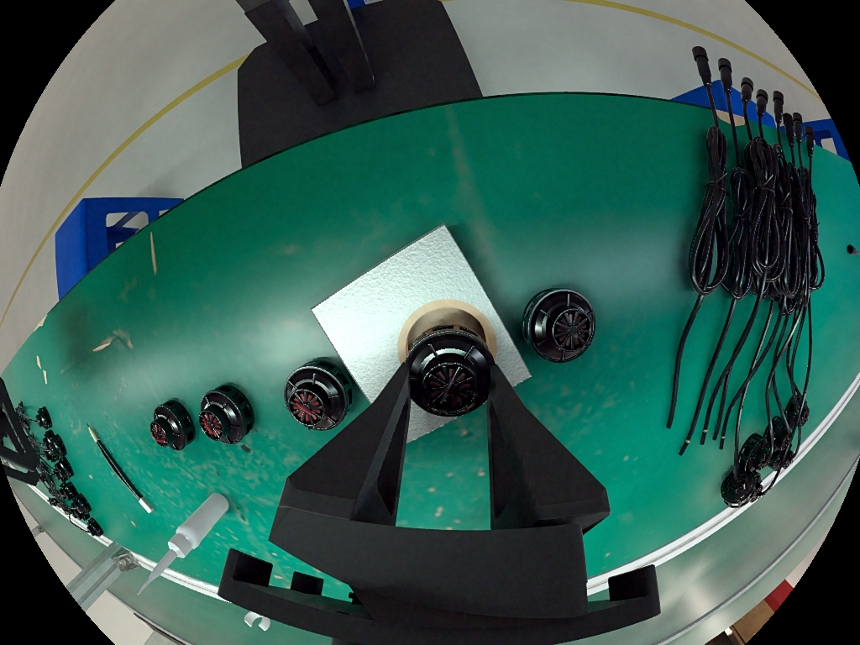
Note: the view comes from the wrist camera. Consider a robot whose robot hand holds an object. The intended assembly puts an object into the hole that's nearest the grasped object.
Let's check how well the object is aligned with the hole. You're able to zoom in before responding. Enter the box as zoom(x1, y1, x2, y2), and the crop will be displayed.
zoom(370, 270, 540, 440)
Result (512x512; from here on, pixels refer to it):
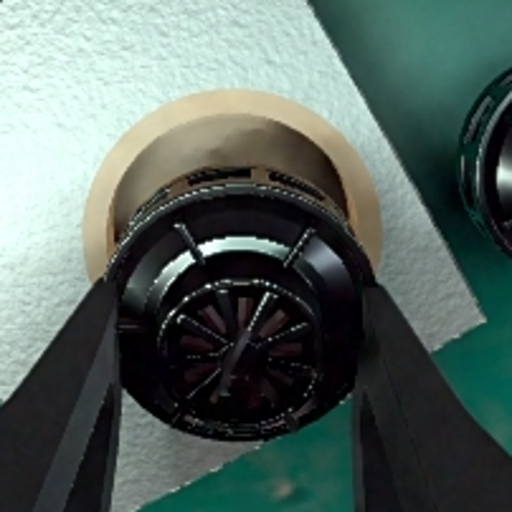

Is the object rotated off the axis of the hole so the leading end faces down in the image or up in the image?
up

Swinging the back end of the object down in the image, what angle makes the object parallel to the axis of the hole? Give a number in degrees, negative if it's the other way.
-4.3

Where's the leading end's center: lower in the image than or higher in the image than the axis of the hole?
lower

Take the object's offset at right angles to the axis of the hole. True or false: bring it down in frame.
False
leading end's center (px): [238, 285]
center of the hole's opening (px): [232, 239]
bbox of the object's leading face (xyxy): [111, 161, 364, 398]
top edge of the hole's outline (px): [233, 112]
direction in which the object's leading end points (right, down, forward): [0.05, -0.22, 0.97]

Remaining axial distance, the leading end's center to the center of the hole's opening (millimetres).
Hard to tell when looking along the axis: probably 0 to 11 mm. A look from the side would help.
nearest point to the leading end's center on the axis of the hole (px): [233, 246]
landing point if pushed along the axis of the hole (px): [237, 277]
